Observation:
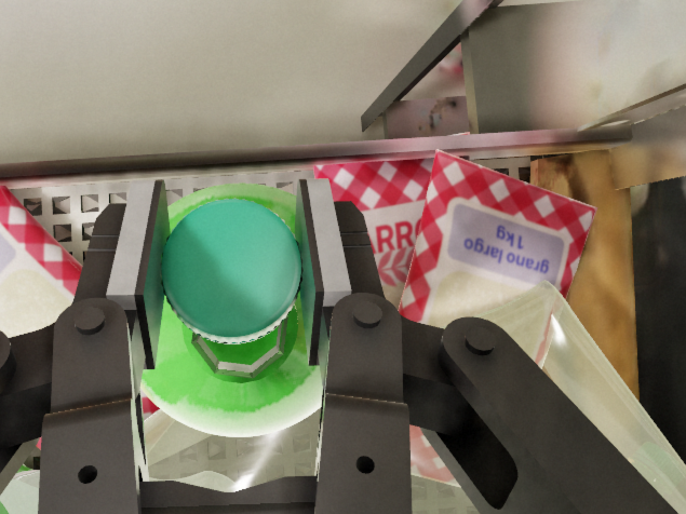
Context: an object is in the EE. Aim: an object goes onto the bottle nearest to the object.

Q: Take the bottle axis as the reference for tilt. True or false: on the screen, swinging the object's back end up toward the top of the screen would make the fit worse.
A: True

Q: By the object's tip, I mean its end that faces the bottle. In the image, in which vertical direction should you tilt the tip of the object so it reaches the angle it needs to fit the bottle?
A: Up

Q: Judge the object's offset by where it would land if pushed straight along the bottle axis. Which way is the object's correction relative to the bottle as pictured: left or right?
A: Right

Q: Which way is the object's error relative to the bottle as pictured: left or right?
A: Left

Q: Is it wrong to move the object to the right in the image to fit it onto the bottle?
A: No

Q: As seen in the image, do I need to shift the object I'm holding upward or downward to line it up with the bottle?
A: downward

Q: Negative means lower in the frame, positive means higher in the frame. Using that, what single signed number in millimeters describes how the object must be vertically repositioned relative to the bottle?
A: -14 mm
